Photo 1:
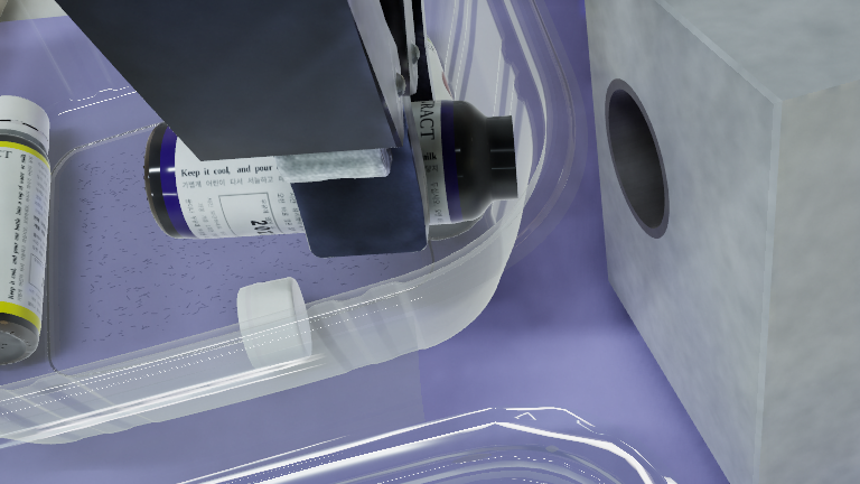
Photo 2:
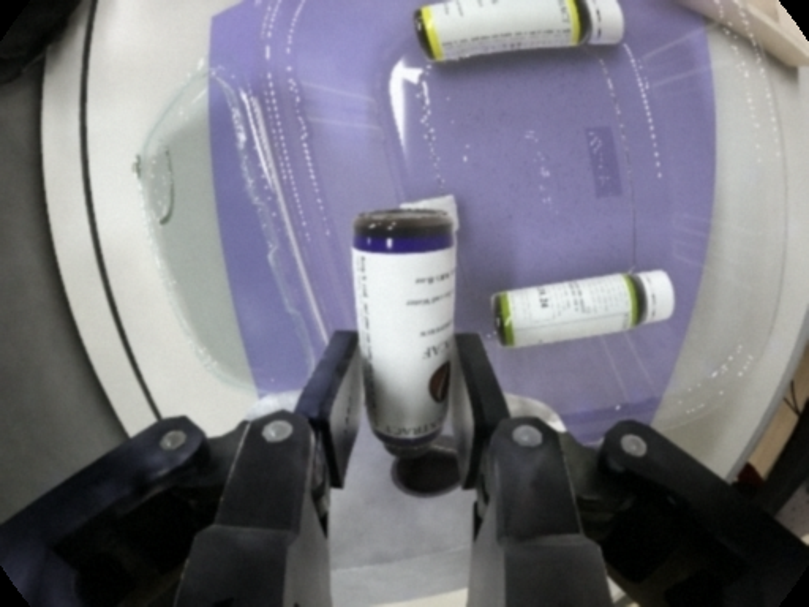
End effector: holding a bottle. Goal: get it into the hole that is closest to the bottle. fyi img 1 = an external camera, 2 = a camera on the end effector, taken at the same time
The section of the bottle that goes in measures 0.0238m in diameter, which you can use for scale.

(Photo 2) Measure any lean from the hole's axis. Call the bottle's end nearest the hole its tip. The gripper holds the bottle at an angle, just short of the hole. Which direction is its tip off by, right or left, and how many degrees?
Left, 13 degrees
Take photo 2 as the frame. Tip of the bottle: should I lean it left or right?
Right.
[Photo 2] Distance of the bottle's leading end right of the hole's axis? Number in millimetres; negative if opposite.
-5
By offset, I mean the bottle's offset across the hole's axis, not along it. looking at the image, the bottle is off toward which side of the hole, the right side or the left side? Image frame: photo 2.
the left side
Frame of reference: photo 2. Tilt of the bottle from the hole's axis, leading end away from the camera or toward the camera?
Away
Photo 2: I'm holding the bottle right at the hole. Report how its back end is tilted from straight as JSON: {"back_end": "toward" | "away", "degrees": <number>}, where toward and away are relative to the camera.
{"back_end": "toward", "degrees": 6}
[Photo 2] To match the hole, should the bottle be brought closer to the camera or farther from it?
Farther
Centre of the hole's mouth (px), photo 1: [635, 159]
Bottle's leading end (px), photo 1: [515, 157]
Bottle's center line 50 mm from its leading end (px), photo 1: [260, 175]
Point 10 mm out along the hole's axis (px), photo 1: [588, 172]
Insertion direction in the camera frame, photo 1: [0.96, -0.27, 0.05]
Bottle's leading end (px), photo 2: [407, 440]
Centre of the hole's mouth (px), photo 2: [432, 463]
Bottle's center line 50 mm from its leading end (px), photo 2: [404, 293]
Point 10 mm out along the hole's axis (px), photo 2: [426, 446]
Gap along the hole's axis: 25 mm
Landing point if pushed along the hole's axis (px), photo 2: [425, 487]
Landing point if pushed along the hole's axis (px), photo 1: [641, 122]
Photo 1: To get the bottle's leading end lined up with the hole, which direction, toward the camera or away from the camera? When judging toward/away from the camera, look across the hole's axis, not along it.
Away
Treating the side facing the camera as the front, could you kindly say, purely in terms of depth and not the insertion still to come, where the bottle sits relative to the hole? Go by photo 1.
In front of it
